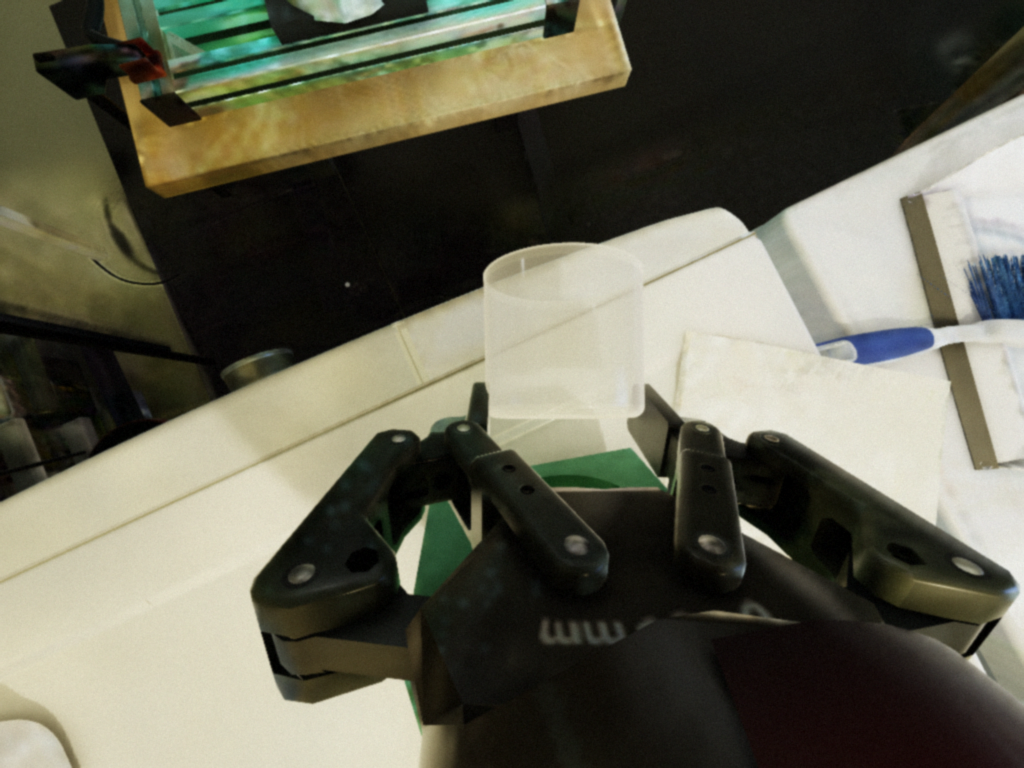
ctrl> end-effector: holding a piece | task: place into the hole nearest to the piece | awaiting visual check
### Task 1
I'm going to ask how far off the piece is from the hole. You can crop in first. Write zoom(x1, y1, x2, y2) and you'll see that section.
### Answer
zoom(230, 130, 770, 670)
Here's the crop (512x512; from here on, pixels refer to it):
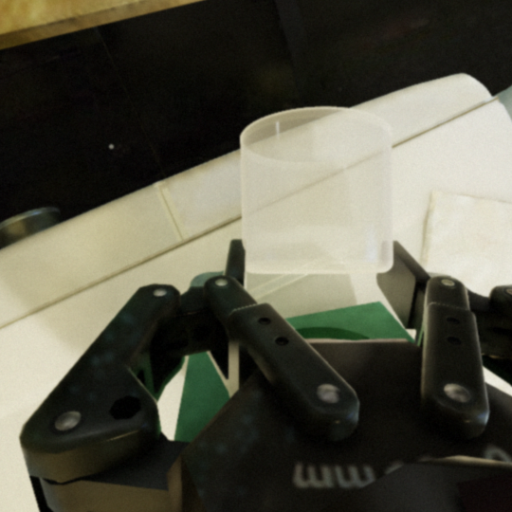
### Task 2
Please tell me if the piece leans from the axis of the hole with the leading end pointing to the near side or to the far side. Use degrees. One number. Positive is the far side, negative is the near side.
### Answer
-24
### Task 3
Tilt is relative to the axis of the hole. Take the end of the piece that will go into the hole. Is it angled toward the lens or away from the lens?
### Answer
Toward the lens
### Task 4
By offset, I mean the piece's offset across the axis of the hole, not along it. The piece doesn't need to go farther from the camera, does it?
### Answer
No, it doesn't.
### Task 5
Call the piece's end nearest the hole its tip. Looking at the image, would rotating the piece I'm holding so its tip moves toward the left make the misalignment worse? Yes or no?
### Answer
Yes
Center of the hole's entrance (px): (310, 371)
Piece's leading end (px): (316, 273)
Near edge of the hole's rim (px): (316, 437)
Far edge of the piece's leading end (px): (311, 274)
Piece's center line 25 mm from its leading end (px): (315, 214)
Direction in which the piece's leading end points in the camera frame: [0.00, 0.99, -0.10]
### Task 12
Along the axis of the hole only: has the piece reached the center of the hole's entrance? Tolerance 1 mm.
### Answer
No
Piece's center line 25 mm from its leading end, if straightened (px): (309, 215)
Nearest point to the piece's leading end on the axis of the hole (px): (299, 292)
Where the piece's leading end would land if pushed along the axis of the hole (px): (324, 344)
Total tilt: 24 degrees
